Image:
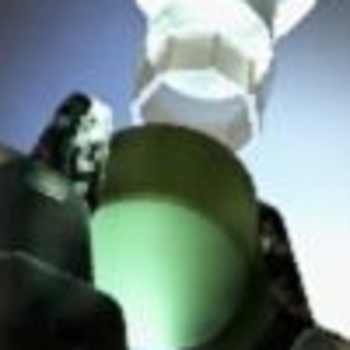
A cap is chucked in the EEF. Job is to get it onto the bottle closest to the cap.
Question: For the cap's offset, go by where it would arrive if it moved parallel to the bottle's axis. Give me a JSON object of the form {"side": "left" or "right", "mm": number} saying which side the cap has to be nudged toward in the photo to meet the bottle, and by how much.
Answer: {"side": "right", "mm": 2.5}
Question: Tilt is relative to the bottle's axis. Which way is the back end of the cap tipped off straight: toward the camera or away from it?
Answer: The back end is tipped toward the camera.
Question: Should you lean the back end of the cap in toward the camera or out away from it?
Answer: away
